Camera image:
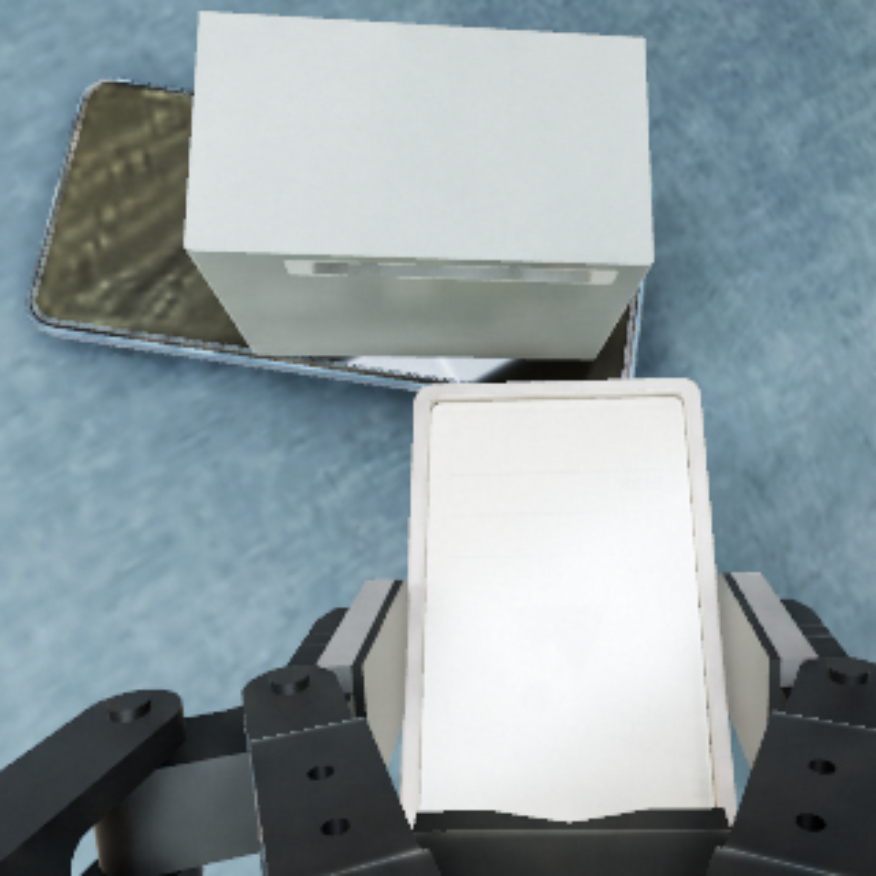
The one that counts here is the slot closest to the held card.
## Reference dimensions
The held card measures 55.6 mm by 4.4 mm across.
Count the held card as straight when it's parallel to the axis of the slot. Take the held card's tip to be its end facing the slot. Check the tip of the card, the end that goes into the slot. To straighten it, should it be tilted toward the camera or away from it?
Toward the camera
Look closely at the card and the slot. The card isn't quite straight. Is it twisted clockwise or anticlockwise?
anticlockwise
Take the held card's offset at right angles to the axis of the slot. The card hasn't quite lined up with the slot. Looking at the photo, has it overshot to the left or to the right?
It has overshot to the right.
